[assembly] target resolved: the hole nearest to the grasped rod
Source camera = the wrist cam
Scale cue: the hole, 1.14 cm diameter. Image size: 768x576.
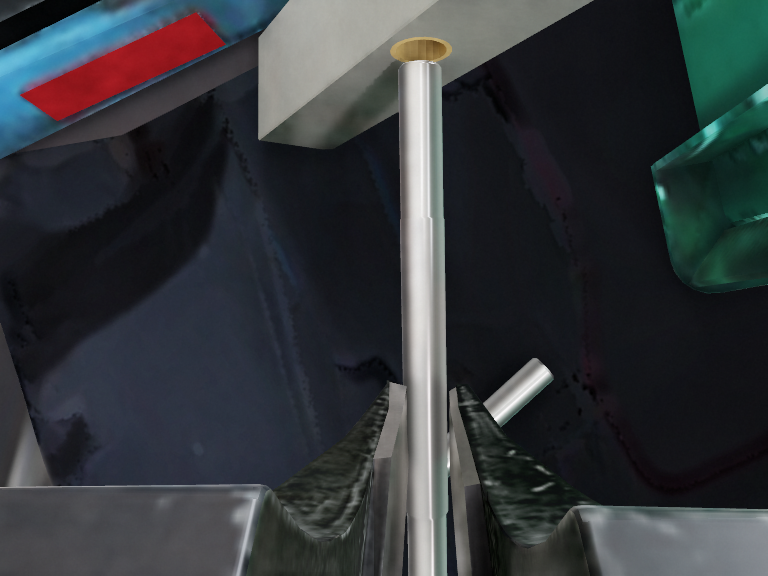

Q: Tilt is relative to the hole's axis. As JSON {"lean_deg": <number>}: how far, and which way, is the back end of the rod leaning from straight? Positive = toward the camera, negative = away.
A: {"lean_deg": -7.0}

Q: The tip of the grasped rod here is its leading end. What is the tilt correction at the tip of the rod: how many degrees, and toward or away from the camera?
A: 7.0° away from the camera

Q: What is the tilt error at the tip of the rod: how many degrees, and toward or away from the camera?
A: 7.0° toward the camera

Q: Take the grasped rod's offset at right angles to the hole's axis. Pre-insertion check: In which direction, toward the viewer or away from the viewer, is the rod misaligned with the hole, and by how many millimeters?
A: Away from the viewer, 3.4 mm

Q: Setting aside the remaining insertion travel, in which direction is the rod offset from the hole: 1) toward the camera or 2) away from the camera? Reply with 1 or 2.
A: 2
